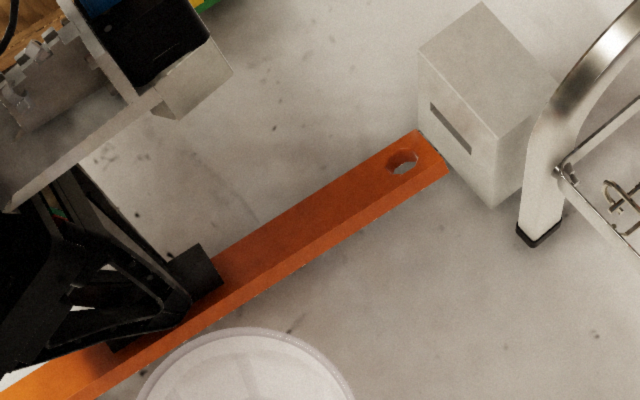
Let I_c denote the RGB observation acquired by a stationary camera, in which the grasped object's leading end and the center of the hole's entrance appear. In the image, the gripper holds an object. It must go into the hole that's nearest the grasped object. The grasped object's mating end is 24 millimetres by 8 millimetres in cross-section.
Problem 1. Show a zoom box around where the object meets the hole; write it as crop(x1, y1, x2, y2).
crop(220, 60, 500, 340)
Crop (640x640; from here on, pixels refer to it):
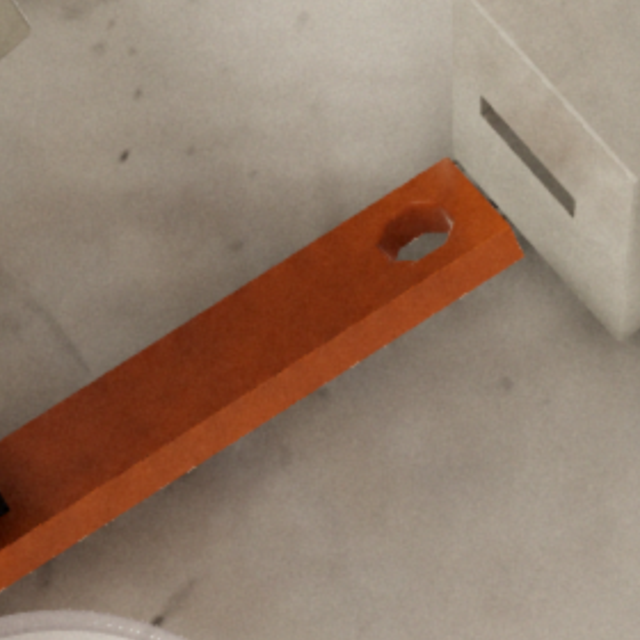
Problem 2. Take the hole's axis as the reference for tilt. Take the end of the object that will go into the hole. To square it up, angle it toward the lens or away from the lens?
Away from the lens
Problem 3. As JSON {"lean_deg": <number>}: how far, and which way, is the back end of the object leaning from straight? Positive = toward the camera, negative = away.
{"lean_deg": -5}
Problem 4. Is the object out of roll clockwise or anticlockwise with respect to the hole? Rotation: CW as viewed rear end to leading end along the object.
anticlockwise
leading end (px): (485, 205)
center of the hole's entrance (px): (527, 157)
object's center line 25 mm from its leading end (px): (363, 284)
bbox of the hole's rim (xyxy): [480, 94, 575, 219]
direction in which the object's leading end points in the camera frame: [0.84, -0.53, 0.08]
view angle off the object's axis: 81 degrees
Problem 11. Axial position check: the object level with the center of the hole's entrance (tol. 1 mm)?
no
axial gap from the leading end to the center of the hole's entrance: 11.6 mm
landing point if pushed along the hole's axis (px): (538, 165)
